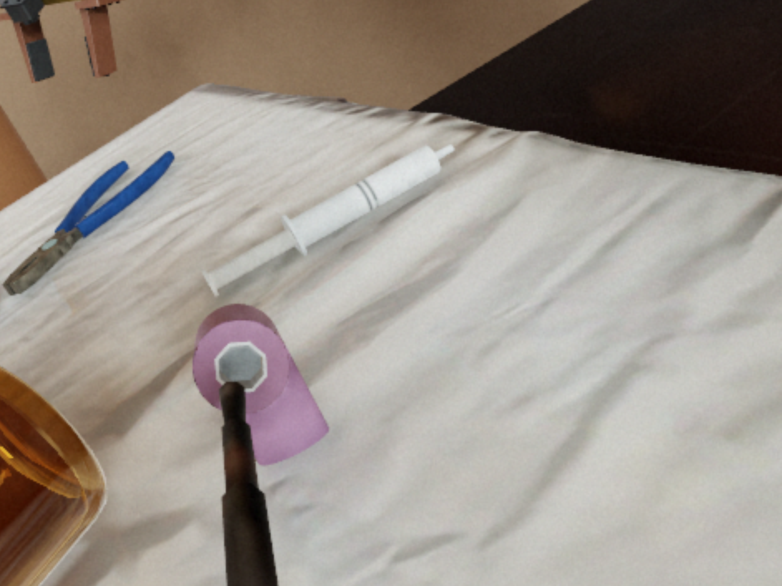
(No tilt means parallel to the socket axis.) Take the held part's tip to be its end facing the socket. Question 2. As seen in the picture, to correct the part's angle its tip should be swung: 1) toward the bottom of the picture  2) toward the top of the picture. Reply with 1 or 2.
1
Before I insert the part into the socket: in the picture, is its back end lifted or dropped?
Dropped
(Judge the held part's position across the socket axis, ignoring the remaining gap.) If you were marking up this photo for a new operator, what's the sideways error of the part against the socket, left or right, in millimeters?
Left, 3 mm
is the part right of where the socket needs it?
no
